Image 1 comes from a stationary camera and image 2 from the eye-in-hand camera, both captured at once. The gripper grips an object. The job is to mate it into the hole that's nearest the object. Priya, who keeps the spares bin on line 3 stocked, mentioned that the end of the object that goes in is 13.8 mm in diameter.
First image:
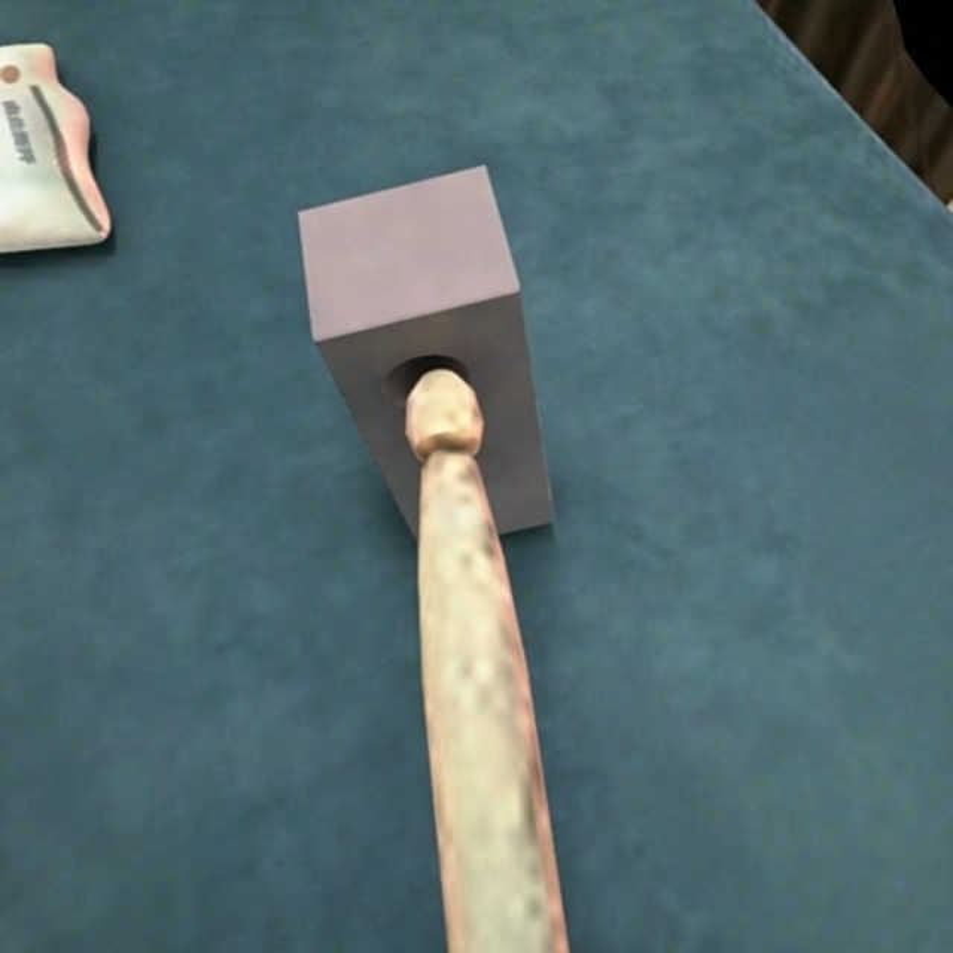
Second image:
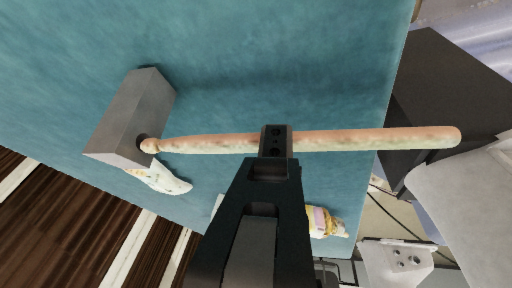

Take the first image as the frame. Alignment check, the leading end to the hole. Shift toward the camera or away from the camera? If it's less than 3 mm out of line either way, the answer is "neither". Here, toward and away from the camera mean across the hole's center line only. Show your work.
The first image: leading end at (438, 373), hole at (426, 383)
The second image: leading end at (141, 146), hole at (144, 142)
Let g be the gap along the axis, d the offset away from the first image's camera, and s the offset to the right in the first image
s ≈ 2.5 mm
In the first image it looks -1.4 mm out along the axis: 0.8 g + 0.59 d - 0.01 s = -1.4
In the second image it looks 3.0 mm across the axis (down is positive): -0.84 d - 0.54 s = 3.0
Solving: g = 2.1 mm, d = -5.2 mm
=> Away
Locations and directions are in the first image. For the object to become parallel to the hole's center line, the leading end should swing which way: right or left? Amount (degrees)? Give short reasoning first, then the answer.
Leading end at (438, 373)
50 mm back along its center line: (470, 635)
If it were straight, that would be at (490, 627)
The difference has a component of 21.5 px left
At about 6.4 px/mm, that's 21.5 / 6.4 = 3.4 mm
Its tail end leans asin(3.4 / 50) = 4° that way, so its leading end points right
=> Left, 4 deg
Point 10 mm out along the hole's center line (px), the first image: (434, 426)
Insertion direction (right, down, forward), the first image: [-0.18, -0.85, 0.49]
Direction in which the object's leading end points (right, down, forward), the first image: [-0.12, -0.88, 0.45]
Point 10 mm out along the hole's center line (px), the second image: (153, 142)
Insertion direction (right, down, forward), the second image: [-0.98, 0.02, 0.22]
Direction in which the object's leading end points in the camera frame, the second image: [-0.99, 0.03, 0.14]
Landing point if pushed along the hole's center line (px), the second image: (139, 146)
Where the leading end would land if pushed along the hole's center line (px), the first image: (436, 364)
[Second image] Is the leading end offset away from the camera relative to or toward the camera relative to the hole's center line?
Toward
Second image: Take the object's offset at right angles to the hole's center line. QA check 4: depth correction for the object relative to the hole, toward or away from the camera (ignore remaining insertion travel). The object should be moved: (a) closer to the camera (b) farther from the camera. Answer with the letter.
b
